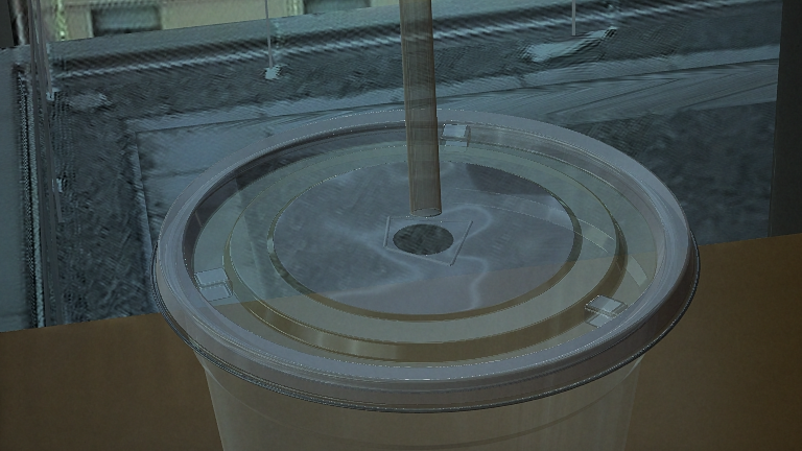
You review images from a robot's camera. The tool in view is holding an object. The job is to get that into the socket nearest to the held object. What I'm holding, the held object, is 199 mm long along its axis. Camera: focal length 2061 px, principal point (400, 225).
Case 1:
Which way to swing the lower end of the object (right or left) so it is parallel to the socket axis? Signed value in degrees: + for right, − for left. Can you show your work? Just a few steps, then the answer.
Lower end at (426, 213)
30 mm back along its center line: (417, 55)
If it were straight, that would be at (420, 67)
The difference has a component of 2.3 px left
At about 5.53 px/mm, that's 2.3 / 5.53 = 0.4 mm
Its back end leans asin(0.4 / 30) = 1° that way, so its lower end points right
So: -1

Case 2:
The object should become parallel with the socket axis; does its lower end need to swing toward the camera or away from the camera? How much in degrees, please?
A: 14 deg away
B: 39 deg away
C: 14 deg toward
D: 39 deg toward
A

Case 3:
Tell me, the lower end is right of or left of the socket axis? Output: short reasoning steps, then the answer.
Lower end at (426, 213), socket at (431, 236)
Gap along the axis ≈ 2.8 mm
Pushed straight in, it lands at (426, 226)
Its miss has a component of 4.7 px left
Scale that way ≈ 5.37 px/mm
Offset = 4.7 / 5.37 = 0.9 mm
So: Left

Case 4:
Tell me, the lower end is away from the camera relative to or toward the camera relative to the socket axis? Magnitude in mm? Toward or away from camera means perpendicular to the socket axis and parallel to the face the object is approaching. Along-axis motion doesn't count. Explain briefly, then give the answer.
Lower end at (426, 213), socket at (431, 236)
Gap along the axis ≈ 2.8 mm
Pushed straight in, it lands at (426, 226)
Its miss has a component of 10.9 px away from the camera
Scale that way ≈ 2.71 px/mm
Offset = 10.9 / 2.71 = 4.0 mm
So: Away, 4.0 mm

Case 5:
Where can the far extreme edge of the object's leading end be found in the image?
(425, 208)

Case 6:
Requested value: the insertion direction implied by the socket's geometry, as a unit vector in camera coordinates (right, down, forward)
[0.04, 0.86, 0.50]

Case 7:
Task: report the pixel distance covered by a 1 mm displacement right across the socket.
5.4
